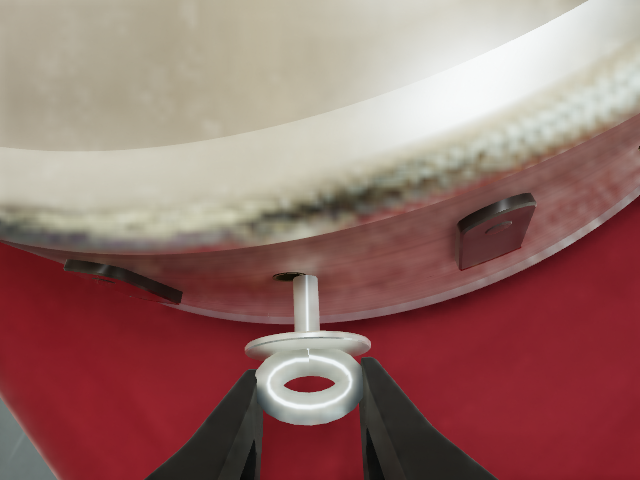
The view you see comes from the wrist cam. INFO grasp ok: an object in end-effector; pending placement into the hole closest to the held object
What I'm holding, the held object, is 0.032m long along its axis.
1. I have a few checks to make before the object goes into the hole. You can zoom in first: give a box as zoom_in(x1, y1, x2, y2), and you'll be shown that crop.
zoom_in(220, 210, 420, 410)
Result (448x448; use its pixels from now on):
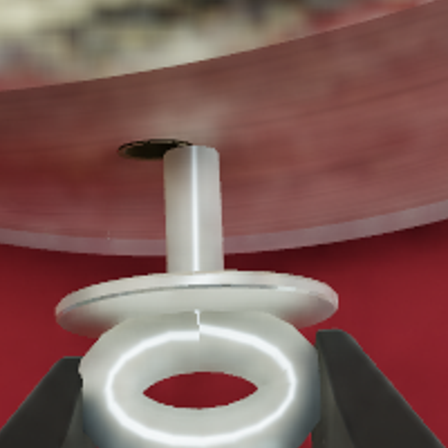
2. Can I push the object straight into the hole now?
No. Swing the object's back end 5.3° away from the camera, pivoting on its leading end. Move the object 3.6 mm left and 2.1 mm away from the camera. Then push it straight in.
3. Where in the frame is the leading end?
(191, 154)
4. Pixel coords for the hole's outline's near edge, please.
(154, 144)
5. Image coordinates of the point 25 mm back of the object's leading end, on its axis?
(201, 407)
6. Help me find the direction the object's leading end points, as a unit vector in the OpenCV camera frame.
[-0.05, -0.92, 0.40]
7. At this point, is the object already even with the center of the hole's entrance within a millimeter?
yes
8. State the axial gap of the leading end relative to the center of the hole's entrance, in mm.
1.0 mm
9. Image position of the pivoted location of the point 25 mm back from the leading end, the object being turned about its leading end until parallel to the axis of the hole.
(203, 409)
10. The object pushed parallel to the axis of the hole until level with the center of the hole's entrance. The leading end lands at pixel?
(190, 145)
